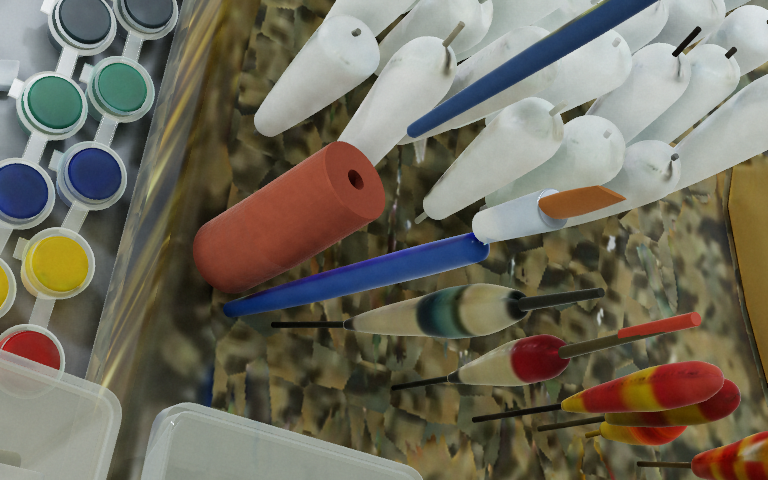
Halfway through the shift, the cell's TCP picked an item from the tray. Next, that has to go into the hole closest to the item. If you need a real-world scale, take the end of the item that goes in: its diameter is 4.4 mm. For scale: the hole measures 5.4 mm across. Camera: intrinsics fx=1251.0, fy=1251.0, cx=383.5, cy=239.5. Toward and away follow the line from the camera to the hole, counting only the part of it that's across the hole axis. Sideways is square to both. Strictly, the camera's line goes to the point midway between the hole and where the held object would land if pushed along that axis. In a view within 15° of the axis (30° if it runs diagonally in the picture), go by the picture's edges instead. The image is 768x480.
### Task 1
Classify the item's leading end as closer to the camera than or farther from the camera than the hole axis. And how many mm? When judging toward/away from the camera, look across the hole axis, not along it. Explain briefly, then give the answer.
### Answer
Leading end at [408, 133], hole at [355, 179]
Gap along the axis ≈ 18.6 mm
Pushed straight in, it lands at [349, 170]
Its miss has a component of 0.6 px closer to the camera
Scale that way ≈ 2.23 px/mm
Offset = 0.6 / 2.23 = 0.3 mm
Final answer: closer, 0.3 mm

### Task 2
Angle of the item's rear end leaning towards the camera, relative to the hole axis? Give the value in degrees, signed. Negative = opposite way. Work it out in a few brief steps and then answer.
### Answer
If it were straight, the item would be seen about 61° from end-on
It's seen about 56° from end-on
Its rear end leans 61 - 56 = 5° closer to the camera, so its leading end points farther from the camera
Final answer: 5
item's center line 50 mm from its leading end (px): [582, 27]
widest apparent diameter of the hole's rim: 23 px
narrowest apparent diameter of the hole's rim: 12 px
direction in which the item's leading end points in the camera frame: [-0.70, 0.38, 0.61]
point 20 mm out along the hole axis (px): [419, 140]
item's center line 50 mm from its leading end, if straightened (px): [588, 20]
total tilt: 6°
